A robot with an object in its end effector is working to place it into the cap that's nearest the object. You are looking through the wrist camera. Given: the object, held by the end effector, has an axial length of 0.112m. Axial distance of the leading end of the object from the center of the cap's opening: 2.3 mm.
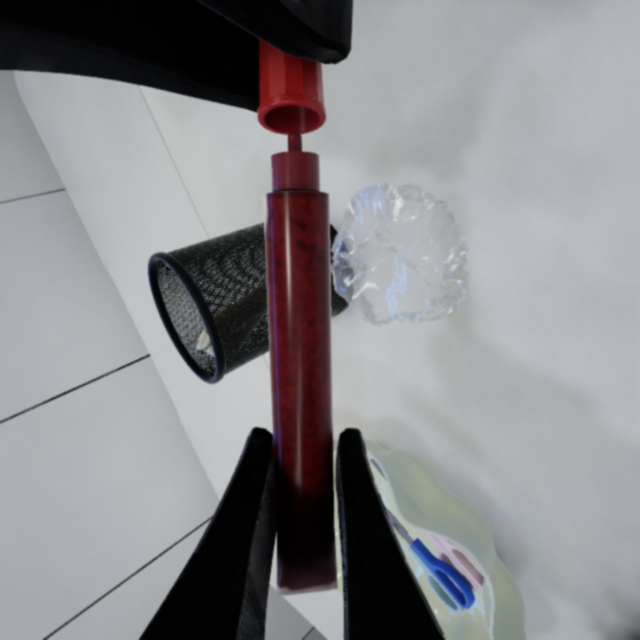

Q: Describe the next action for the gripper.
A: Tilt the object's rear end 10 degrees toward the viewer, pivoting on its leading end. Then guide it straight in.

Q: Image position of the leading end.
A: (294,130)

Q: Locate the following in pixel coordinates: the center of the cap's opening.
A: (292,119)

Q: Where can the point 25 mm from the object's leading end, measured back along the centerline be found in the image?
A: (297,249)

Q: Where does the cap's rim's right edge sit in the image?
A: (319,119)

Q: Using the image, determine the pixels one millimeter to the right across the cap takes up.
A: 4.7

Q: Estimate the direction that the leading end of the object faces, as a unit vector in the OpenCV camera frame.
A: [-0.02, -0.99, -0.17]

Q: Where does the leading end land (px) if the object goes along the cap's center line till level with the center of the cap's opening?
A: (294,119)

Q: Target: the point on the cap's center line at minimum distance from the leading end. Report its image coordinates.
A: (292,130)

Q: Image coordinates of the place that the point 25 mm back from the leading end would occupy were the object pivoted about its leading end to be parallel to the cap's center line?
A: (298,248)
